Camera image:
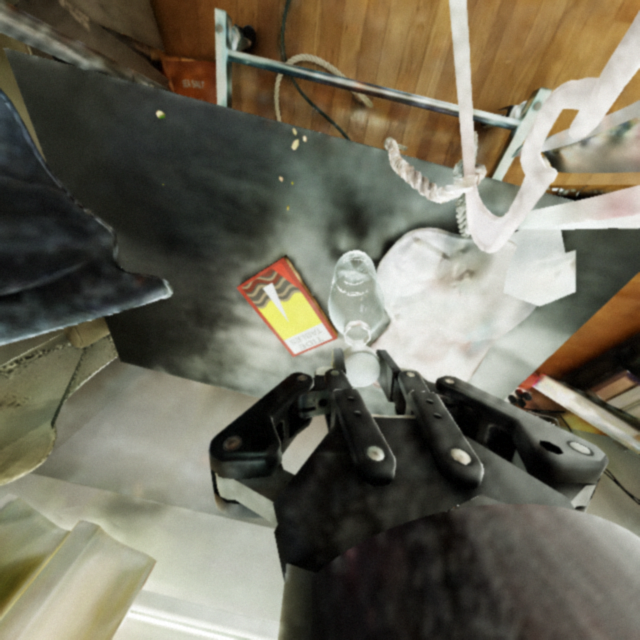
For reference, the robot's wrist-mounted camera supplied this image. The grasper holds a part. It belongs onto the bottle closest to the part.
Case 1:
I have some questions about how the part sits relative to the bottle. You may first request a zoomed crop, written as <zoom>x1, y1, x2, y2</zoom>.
<zoom>290, 300, 390, 400</zoom>
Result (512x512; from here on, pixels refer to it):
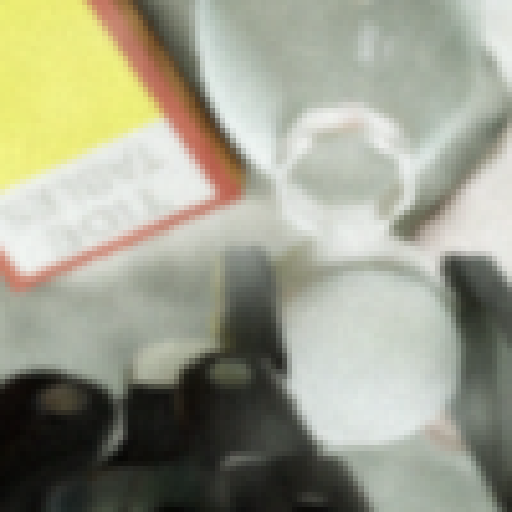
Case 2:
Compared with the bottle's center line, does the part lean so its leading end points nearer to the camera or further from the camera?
further
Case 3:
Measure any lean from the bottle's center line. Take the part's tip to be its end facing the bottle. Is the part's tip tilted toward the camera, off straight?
No.
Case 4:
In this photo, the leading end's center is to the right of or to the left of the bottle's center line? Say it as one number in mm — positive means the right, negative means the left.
0.2
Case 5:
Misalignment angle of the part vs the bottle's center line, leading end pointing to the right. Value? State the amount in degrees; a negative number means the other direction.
-9
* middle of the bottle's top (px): (343, 187)
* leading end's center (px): (348, 318)
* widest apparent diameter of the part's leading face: 200 px
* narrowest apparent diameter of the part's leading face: 179 px
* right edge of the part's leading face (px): (448, 311)
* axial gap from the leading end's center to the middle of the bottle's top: 33.3 mm
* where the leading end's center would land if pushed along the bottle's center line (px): (345, 189)
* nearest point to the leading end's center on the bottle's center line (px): (347, 316)
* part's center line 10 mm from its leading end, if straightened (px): (350, 366)
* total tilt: 18°
